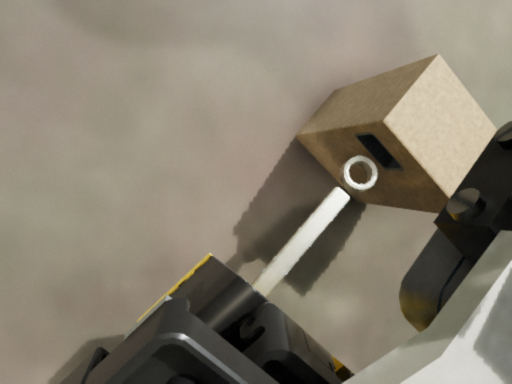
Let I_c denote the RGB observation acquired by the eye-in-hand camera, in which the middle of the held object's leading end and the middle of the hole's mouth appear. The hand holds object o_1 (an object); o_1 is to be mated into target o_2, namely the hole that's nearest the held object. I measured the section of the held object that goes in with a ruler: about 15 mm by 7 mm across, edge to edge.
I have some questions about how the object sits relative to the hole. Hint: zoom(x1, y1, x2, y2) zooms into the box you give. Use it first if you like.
zoom(240, 70, 430, 260)
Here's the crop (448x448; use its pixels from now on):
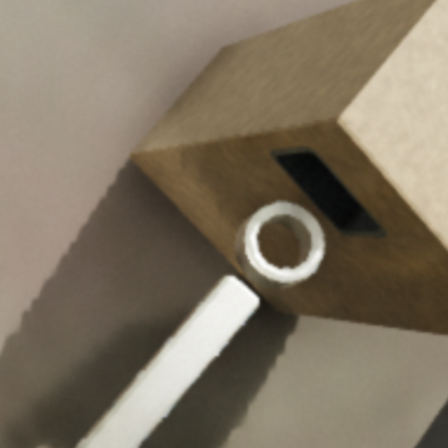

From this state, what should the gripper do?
Roll the object 20° clockwise, as seen from its back end. Then guide it straight in.

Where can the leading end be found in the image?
(304, 215)

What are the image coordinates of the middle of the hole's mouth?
(327, 193)

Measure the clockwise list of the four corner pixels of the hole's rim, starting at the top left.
(273, 155), (312, 150), (383, 231), (341, 231)

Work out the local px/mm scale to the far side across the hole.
2.4

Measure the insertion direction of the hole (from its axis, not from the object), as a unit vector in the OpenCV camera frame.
[0.64, -0.74, 0.17]

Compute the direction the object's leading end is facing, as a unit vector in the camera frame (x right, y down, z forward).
[0.66, -0.73, 0.16]

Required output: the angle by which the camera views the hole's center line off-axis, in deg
66°

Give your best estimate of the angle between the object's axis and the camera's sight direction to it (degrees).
68°

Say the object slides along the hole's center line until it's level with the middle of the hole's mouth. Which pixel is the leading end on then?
(324, 191)
